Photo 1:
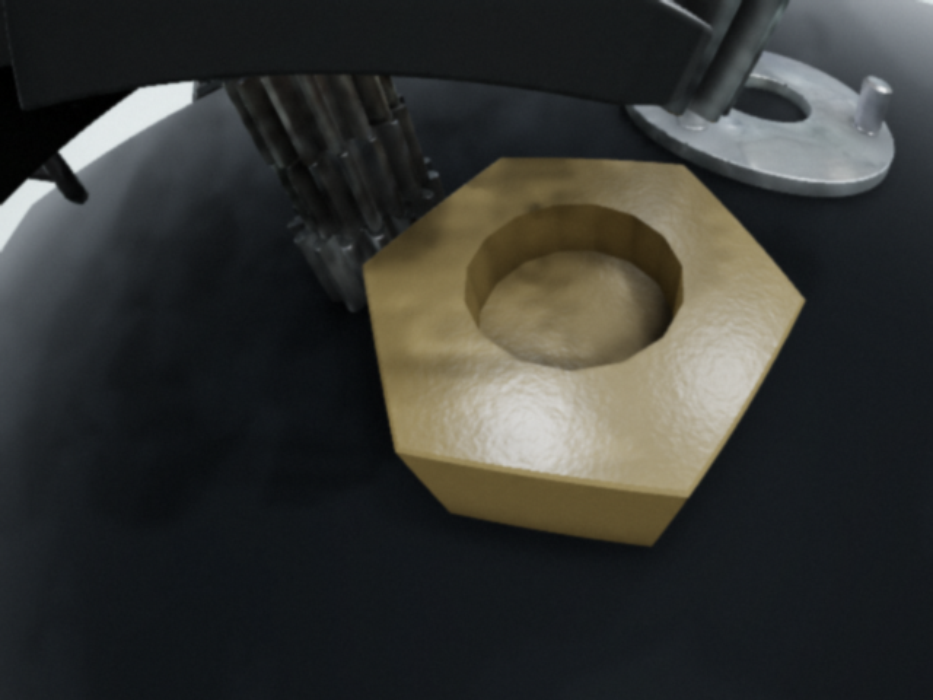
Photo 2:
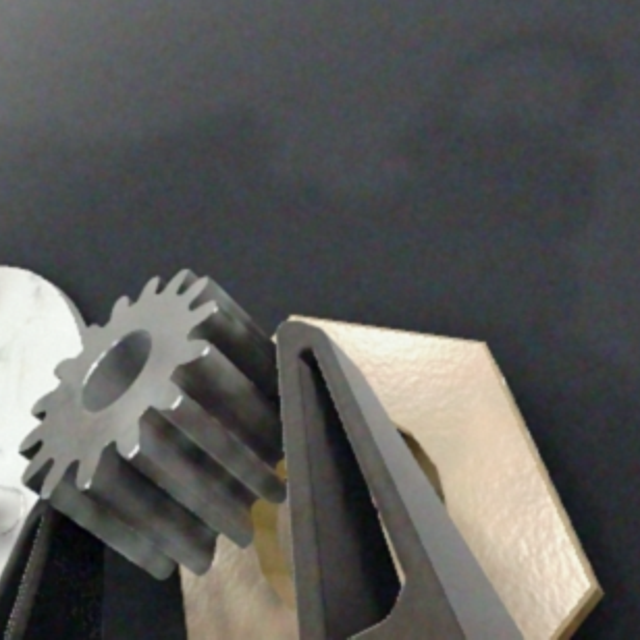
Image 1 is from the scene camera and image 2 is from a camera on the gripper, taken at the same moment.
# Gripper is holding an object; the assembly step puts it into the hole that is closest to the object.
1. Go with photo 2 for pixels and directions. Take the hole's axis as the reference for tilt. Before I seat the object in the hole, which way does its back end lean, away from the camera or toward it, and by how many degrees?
Away from the camera, by 22 degrees.

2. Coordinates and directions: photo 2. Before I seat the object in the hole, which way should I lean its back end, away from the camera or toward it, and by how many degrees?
Toward the camera, by 22 degrees.

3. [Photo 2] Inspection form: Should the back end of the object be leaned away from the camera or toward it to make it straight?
The back end should be leaned 22° toward the camera.

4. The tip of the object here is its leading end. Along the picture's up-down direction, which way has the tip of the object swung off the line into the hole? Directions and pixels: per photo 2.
Downward

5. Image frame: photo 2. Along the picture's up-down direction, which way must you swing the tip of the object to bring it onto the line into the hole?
Upward

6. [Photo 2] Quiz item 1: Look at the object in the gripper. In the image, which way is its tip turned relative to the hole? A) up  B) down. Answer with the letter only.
B

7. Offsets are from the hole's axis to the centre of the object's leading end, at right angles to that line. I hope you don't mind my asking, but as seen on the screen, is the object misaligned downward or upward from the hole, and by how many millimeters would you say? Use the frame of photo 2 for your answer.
Upward, 1 mm

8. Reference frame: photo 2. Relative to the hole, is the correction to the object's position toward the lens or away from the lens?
Toward the lens

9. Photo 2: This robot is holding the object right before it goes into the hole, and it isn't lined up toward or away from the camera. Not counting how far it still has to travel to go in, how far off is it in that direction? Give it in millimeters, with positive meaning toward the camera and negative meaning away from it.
-9 mm
